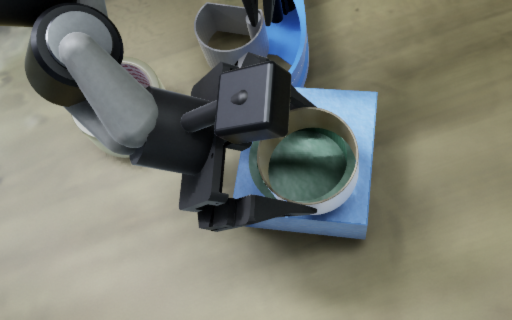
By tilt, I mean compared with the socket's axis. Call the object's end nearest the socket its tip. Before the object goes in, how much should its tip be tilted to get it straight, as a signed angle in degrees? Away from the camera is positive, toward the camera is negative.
-7°

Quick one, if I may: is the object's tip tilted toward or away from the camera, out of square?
Away

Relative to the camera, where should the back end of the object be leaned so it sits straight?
Away from the camera

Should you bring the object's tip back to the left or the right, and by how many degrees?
The left, 3°

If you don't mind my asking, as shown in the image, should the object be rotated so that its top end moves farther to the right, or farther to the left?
Its top end should move 3° farther to the right.

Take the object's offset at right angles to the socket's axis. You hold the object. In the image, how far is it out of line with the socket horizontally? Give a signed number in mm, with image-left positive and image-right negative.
-7.4 mm

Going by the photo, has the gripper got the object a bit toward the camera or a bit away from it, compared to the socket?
A bit toward the camera, 14.9 mm.
